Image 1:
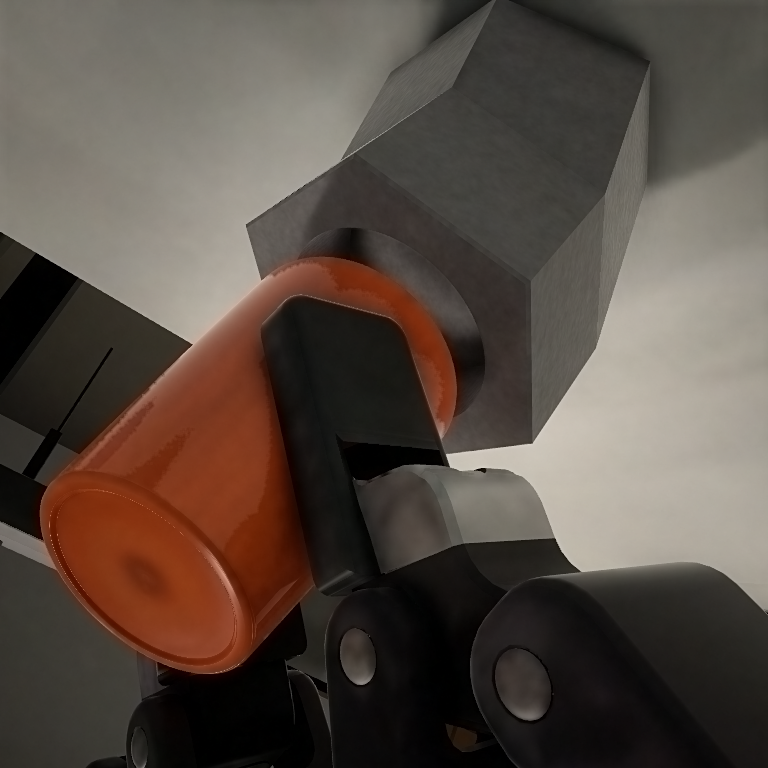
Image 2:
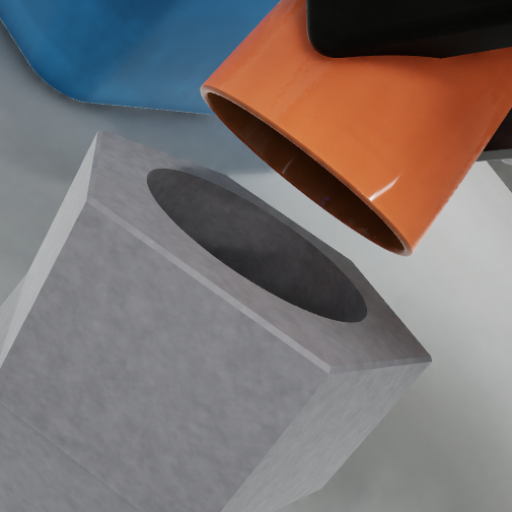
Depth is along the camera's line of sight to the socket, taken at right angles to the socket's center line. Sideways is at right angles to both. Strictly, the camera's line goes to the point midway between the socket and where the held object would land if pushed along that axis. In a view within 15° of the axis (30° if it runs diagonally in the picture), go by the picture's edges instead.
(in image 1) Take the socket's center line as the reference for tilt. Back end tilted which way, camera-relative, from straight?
Toward the camera.
